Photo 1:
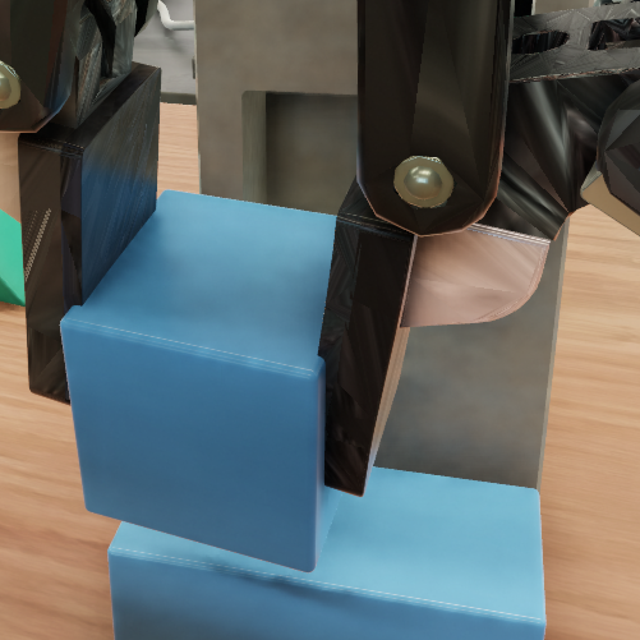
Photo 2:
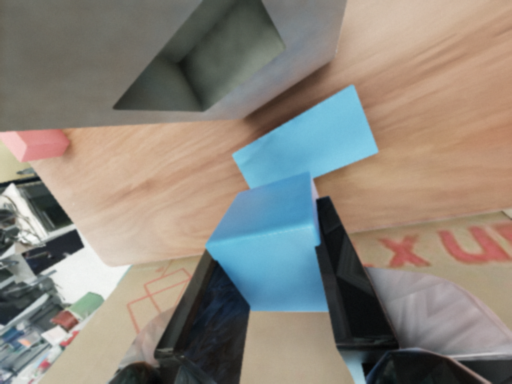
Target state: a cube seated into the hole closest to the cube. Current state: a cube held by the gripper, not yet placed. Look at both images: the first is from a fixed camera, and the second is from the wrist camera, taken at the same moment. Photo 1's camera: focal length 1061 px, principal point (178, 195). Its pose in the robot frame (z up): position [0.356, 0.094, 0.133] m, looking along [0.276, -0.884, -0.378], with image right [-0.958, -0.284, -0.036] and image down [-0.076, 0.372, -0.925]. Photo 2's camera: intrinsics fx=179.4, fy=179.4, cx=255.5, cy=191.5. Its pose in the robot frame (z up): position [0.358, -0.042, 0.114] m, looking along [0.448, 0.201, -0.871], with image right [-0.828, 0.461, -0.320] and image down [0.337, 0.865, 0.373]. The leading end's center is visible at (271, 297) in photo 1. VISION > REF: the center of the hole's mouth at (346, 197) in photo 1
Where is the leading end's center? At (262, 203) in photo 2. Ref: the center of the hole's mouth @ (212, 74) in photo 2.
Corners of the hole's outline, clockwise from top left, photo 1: (241, 89), (462, 99), (449, 302), (244, 282)
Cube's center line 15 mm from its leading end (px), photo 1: (233, 367)
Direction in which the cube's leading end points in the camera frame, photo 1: [0.38, -0.49, 0.79]
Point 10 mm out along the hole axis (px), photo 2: (232, 112)
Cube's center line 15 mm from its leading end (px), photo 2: (280, 240)
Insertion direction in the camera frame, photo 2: [-0.46, -0.86, -0.20]
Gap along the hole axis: 35.8 mm
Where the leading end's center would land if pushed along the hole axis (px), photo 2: (200, 85)
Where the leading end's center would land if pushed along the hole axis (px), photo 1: (317, 195)
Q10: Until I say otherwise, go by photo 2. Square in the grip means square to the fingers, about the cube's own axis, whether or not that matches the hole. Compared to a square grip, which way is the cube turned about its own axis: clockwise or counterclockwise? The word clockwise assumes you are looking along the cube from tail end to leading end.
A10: Counterclockwise
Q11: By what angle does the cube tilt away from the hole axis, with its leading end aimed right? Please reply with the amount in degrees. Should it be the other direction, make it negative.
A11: 2
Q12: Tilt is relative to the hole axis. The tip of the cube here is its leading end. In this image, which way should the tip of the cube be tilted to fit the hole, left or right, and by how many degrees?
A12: Left, 2 degrees
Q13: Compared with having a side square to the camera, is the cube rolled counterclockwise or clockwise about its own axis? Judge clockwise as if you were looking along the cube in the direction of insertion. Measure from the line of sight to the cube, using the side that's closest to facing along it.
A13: Counterclockwise
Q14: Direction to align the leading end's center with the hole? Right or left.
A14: Right
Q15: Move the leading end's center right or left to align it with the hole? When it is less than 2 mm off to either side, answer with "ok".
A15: Right
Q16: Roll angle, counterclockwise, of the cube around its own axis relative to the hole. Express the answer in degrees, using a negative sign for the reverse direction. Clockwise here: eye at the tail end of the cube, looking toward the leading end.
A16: -2
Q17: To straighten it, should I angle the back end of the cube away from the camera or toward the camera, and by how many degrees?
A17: Toward the camera, 10 degrees
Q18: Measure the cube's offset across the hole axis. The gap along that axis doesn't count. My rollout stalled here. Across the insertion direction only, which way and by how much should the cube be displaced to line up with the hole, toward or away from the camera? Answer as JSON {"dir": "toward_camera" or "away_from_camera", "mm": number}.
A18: {"dir": "toward_camera", "mm": 2.1}
